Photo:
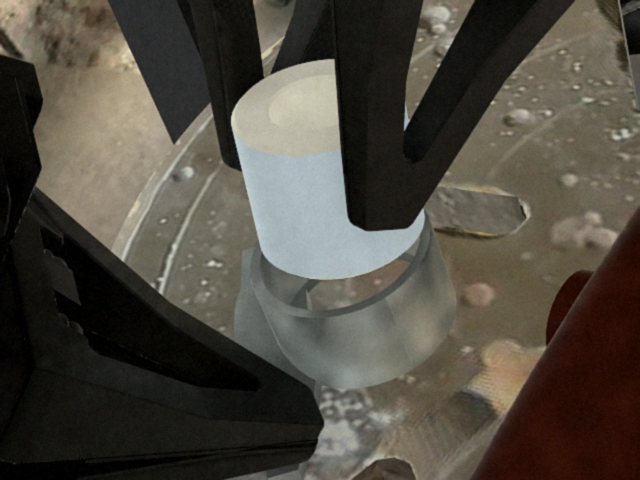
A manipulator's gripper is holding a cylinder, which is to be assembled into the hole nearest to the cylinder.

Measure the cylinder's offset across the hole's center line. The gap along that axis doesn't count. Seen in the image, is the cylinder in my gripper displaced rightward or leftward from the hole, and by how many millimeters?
Rightward, 1.8 mm
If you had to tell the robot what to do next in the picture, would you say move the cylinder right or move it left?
I'd say move it left.
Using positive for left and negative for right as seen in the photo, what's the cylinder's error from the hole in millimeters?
-1.8 mm
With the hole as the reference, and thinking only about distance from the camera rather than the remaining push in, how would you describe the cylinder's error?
Closer to the camera than the target
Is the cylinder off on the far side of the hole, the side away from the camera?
No
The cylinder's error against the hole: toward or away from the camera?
Toward
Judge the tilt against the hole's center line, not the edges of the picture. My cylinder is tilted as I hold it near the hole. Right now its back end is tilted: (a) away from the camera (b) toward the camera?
a
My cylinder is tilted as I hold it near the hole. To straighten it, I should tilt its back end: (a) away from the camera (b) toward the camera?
b
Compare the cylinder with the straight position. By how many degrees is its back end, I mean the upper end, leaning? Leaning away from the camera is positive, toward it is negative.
+6°
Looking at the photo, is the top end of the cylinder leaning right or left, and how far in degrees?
Right, 8°
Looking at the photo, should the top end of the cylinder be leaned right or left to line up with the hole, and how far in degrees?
Left, 8°
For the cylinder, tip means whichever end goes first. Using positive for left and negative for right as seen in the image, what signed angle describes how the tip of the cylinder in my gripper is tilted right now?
8°
